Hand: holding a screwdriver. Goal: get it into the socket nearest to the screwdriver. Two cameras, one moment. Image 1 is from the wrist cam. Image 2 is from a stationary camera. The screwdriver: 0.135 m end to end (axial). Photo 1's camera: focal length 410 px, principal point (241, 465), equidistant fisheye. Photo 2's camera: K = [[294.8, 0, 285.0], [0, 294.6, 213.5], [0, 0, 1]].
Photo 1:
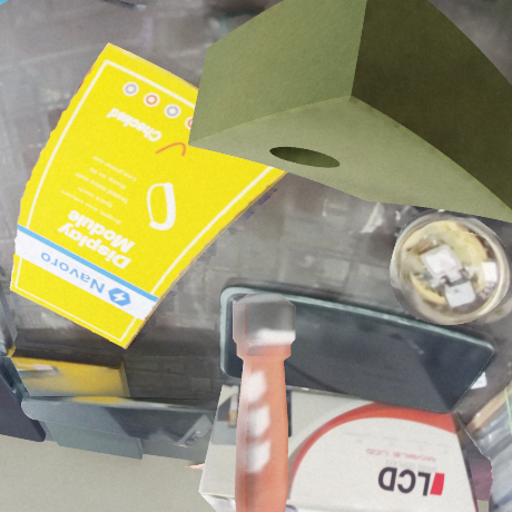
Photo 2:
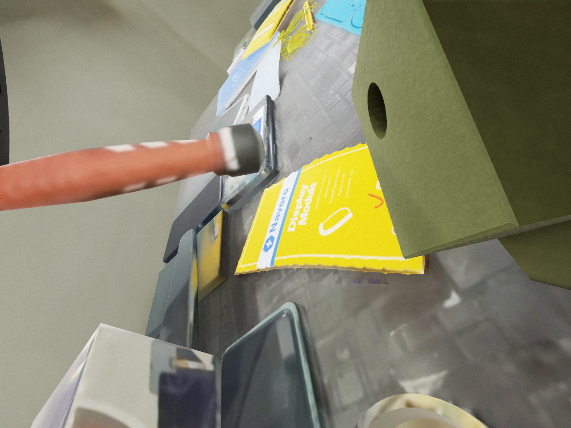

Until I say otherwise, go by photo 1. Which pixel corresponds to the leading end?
(264, 294)
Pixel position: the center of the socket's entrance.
(305, 157)
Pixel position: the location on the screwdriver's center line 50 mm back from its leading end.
(260, 489)
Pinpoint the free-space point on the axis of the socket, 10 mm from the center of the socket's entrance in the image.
(297, 197)
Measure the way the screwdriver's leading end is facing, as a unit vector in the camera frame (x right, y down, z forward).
[0.01, -0.95, -0.32]
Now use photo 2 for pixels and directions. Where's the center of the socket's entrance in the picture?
(376, 111)
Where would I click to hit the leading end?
(262, 146)
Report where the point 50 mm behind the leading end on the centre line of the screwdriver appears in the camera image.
(85, 174)
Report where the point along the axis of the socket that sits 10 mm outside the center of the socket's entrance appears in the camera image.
(342, 120)
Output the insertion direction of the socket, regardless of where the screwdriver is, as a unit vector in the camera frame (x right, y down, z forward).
[0.97, -0.23, -0.06]
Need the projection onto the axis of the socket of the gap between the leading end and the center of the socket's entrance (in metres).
0.0347 m
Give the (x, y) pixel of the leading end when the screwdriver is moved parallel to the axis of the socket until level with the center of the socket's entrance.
(372, 118)
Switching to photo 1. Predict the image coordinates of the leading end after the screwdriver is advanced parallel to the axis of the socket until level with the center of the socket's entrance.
(290, 158)
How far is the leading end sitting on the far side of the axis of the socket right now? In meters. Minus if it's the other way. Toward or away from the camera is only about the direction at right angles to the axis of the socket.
0.0035
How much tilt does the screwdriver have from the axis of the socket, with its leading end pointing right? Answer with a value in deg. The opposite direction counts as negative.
-10
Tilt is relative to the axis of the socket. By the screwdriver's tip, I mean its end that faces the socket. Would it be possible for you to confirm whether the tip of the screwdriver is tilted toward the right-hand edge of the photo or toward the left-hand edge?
It is tilted toward the left-hand edge.
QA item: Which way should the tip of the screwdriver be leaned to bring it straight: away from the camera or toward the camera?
The tip should be leaned 11° toward the camera.
